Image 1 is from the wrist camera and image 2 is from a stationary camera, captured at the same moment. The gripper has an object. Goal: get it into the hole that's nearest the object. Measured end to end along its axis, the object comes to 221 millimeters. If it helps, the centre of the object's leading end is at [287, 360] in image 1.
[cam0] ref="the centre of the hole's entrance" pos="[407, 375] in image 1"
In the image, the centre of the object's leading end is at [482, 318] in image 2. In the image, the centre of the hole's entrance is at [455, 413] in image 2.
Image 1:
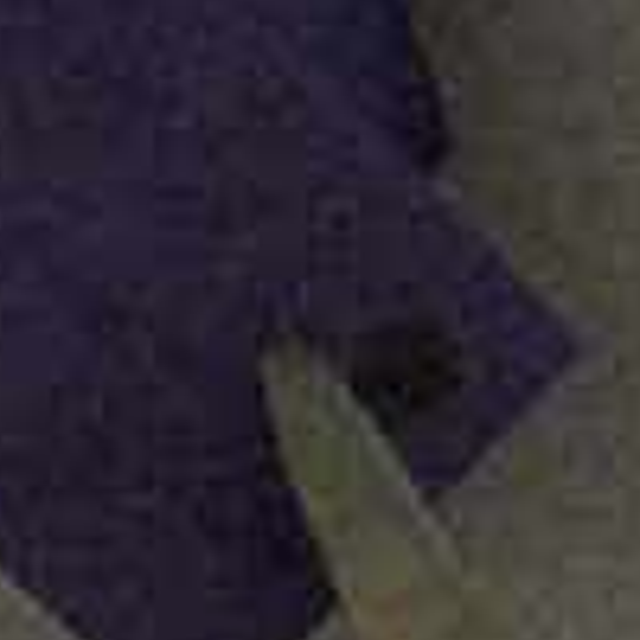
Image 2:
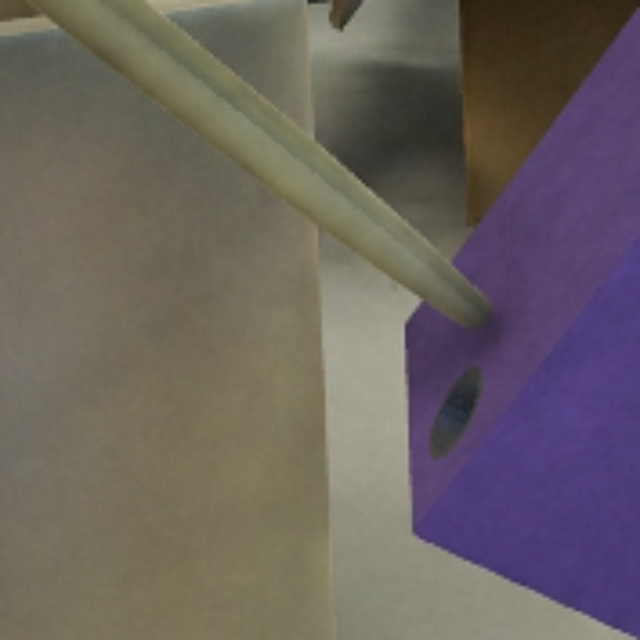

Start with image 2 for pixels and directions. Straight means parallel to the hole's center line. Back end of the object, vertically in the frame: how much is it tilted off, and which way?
11.4°, up
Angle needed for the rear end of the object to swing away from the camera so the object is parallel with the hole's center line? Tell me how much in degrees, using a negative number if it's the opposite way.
1.0
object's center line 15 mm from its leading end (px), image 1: [340, 463]
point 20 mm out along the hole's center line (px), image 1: [577, 545]
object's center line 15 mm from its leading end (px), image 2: [306, 177]
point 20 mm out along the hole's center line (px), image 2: [179, 279]
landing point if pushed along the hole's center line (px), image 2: [498, 326]
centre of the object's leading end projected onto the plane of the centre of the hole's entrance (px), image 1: [278, 351]
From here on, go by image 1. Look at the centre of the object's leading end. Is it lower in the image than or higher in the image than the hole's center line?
higher
